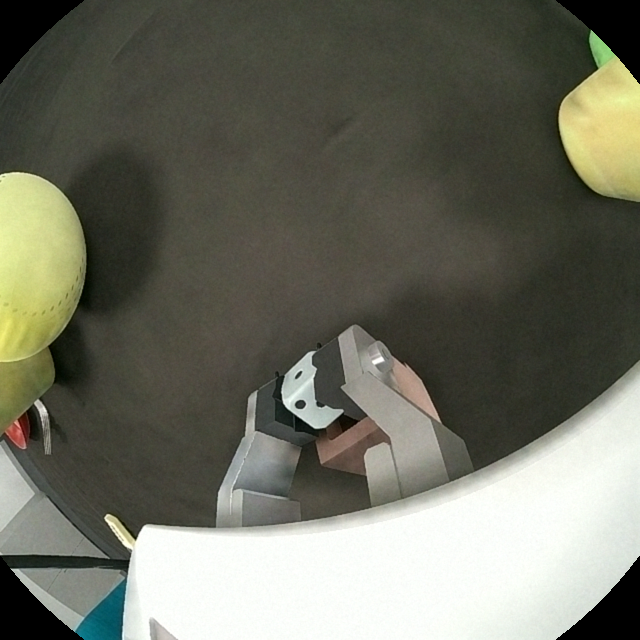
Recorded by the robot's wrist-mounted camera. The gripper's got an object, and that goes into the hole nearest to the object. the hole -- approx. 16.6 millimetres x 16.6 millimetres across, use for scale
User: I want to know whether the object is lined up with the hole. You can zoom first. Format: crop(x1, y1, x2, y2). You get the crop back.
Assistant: crop(280, 340, 390, 450)
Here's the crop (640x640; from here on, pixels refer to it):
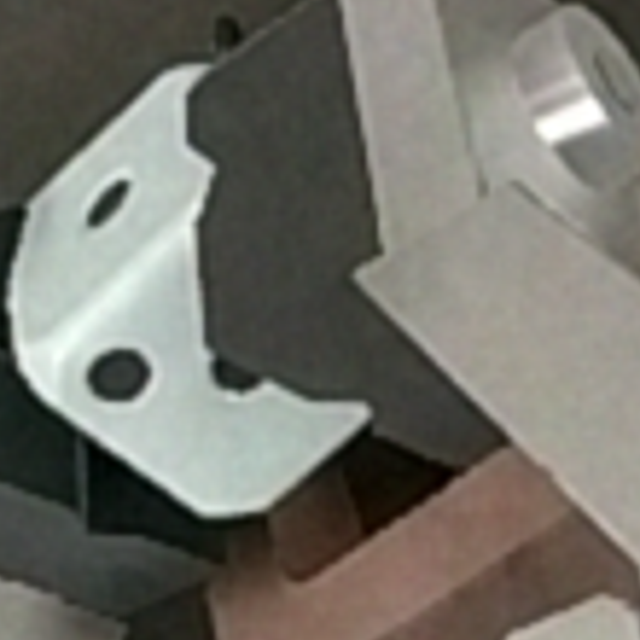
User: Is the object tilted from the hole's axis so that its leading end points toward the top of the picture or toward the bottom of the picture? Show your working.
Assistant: Leading end at (311, 369)
10 mm back along its center line: (184, 266)
If it were straight, that would be at (182, 304)
The difference has a component of 35.2 px toward the top of the picture
At about 19.43 px/mm, that's 35.2 / 19.43 = 1.8 mm
Its tail end leans asin(1.8 / 10) = 10° that way, so its leading end points toward the bottom of the picture
Final answer: Down
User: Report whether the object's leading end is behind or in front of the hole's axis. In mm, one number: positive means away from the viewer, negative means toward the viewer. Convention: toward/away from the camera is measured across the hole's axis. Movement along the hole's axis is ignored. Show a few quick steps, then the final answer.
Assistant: Leading end at (311, 369), hole at (360, 400)
Gap along the axis ≈ 5.0 mm
Pushed straight in, it lands at (369, 397)
Its miss has a component of 6.0 px toward the viewer
Scale that way ≈ 12.52 px/mm
Offset = 6.0 / 12.52 = 0.5 mm
Final answer: -0.5
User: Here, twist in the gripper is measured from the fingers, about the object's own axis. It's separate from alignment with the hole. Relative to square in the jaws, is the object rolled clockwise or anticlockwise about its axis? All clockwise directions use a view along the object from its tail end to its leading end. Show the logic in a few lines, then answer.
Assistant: Across its leading end, its midline runs from (208, 461) to (417, 271)
Square in the fingers, that would run from (206, 423) to (426, 307)
So it's rolled about 23° anticlockwise
Final answer: Anticlockwise
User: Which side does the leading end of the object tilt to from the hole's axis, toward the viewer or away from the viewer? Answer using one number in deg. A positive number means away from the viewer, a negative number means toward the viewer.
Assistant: -10
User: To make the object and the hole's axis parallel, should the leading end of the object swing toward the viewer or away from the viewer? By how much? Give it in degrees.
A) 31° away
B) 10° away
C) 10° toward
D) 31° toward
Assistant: B
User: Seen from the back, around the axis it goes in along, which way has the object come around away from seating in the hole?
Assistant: Counterclockwise
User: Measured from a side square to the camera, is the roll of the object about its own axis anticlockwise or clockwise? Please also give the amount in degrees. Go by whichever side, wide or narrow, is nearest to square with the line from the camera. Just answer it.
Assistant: Clockwise, 15°
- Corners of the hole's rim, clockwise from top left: (227, 370), (426, 211), (520, 433), (289, 594)
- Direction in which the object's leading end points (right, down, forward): [0.67, 0.66, 0.32]
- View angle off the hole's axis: 45°
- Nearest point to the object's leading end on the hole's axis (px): (303, 372)
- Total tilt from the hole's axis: 14°
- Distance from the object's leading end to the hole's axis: 0.6 mm
